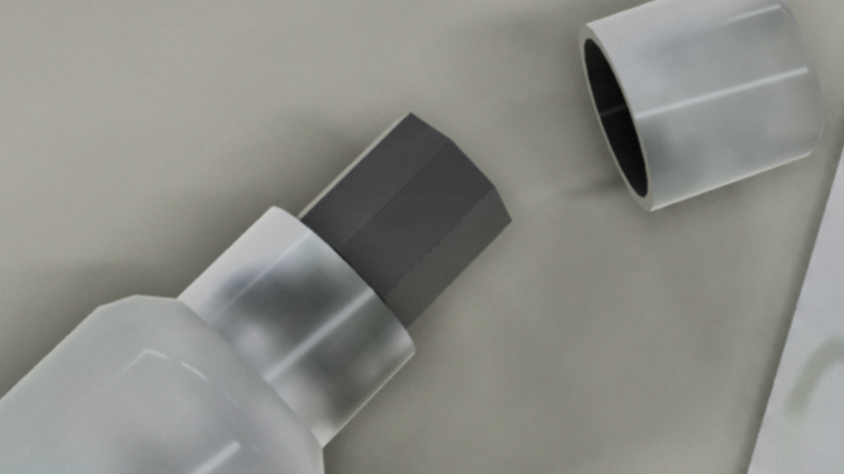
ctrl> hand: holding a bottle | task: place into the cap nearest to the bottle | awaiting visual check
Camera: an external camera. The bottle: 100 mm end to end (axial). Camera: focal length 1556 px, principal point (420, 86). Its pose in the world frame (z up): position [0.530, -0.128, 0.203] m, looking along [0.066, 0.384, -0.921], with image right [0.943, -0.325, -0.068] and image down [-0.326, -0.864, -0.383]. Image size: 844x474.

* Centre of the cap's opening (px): (615, 117)
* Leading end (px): (453, 169)
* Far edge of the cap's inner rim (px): (601, 122)
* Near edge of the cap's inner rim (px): (630, 112)
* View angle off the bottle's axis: 76°
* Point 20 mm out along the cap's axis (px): (465, 170)
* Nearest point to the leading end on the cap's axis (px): (455, 173)
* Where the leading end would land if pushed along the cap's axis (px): (612, 113)
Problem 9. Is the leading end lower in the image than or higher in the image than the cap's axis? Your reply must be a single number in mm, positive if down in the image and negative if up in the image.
-0.6
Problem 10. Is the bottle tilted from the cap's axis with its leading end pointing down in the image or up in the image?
Up
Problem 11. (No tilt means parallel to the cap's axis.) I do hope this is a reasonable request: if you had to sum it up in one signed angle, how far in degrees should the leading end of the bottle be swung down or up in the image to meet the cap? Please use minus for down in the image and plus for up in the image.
-25°
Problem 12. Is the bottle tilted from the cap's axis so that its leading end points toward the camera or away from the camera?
Away
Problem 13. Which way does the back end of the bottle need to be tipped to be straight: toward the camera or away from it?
The back end needs to be tipped away from the camera.
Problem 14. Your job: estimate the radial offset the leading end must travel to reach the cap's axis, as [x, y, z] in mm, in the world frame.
[0.0, -0.8, 0.4]
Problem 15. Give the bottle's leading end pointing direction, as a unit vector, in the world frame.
[0.89, 0.46, -0.03]
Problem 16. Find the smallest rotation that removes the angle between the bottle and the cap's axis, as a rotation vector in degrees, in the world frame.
[0, -2, -27]
